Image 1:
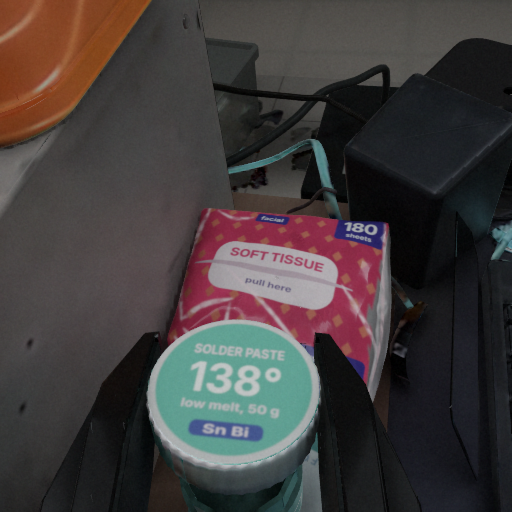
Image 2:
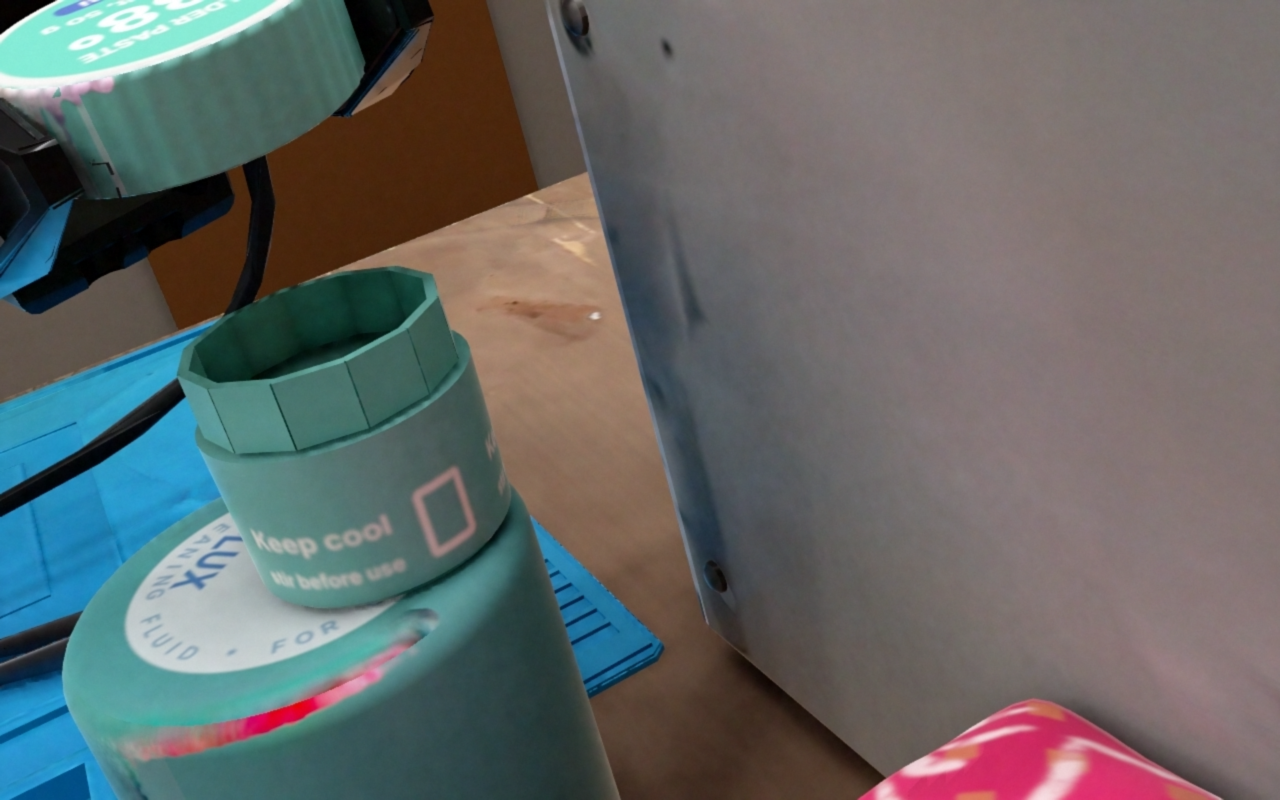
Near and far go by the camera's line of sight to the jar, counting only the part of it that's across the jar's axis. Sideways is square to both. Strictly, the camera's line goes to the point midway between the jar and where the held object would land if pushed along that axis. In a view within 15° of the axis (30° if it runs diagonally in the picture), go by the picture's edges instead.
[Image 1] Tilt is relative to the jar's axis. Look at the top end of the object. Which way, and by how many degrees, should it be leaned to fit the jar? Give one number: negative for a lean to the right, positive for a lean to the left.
+7°

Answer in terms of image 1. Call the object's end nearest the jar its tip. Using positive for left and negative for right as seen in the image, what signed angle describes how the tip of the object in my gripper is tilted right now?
7°

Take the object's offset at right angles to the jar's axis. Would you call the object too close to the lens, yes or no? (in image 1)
Yes

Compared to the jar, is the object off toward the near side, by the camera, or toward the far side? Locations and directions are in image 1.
Toward the near side, 1 mm.

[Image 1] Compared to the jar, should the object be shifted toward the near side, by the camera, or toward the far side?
Toward the far side, 1 mm.

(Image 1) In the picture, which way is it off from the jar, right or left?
right

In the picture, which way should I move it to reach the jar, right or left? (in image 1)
left

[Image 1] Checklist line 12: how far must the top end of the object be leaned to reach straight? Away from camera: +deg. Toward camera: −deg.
-6°
